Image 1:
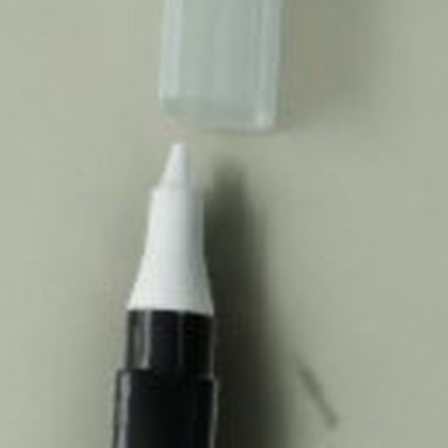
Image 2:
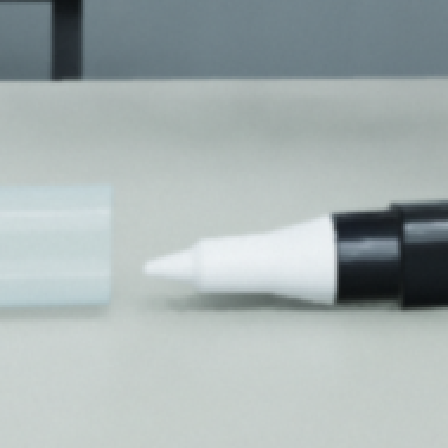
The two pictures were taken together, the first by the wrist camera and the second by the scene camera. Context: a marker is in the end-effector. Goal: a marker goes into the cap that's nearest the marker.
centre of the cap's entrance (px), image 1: (217, 114)
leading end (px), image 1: (180, 142)
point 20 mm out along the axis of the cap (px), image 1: (202, 314)
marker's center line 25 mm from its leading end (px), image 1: (166, 390)
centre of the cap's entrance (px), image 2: (112, 243)
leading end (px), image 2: (141, 269)
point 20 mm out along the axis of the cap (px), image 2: (326, 238)
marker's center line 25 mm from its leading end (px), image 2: (411, 255)
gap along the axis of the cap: 2.7 mm
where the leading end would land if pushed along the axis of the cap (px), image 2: (111, 270)
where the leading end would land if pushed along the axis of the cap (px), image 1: (181, 116)

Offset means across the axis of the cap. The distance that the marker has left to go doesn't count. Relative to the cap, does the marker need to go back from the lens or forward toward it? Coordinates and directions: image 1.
Forward toward the lens, 2.1 mm.

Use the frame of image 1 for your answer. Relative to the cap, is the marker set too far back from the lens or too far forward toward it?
Too far back from the lens, 2.1 mm.

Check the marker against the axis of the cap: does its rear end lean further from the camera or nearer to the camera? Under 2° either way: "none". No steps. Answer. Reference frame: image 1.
none

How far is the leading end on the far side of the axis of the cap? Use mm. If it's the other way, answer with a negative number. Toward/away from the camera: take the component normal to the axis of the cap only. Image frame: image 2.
-3.1

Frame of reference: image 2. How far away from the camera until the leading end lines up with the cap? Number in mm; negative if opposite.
3.1

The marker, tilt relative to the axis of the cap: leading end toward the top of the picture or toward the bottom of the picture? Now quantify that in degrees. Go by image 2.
down, 1°

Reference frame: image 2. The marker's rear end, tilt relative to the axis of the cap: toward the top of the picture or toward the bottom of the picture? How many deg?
up, 1°
